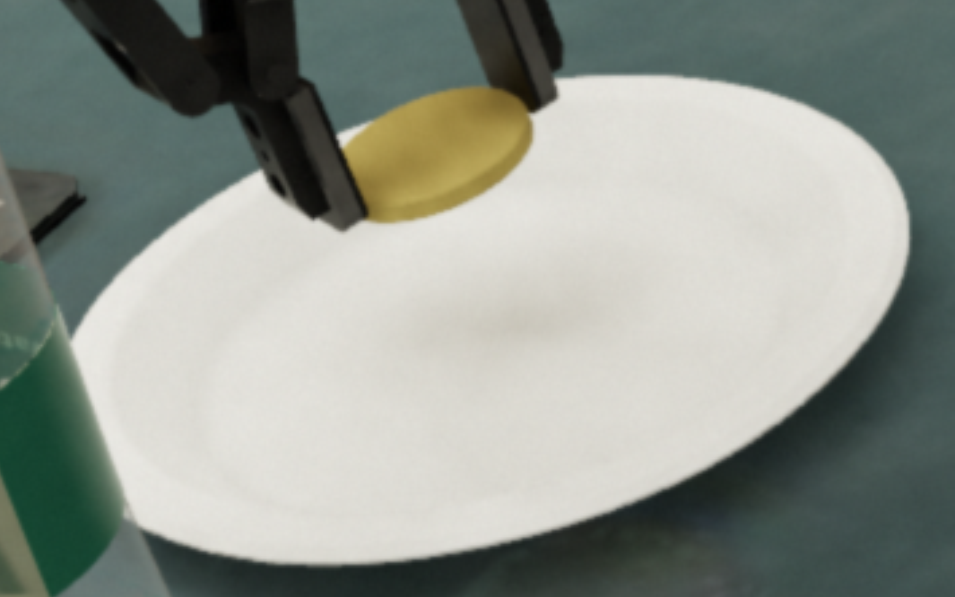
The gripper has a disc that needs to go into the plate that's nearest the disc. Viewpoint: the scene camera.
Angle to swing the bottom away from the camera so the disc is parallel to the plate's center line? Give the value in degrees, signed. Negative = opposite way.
0.0
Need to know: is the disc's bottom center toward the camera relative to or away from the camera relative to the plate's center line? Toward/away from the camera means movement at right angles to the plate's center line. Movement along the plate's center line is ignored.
Away
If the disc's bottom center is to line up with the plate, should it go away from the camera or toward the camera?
Toward
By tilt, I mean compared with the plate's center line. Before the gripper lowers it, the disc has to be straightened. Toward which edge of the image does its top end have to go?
Right
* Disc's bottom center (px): [435, 164]
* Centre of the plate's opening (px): [472, 282]
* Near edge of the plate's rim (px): [530, 486]
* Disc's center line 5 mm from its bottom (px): [428, 146]
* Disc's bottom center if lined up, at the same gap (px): [443, 179]
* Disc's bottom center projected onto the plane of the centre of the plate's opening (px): [464, 266]
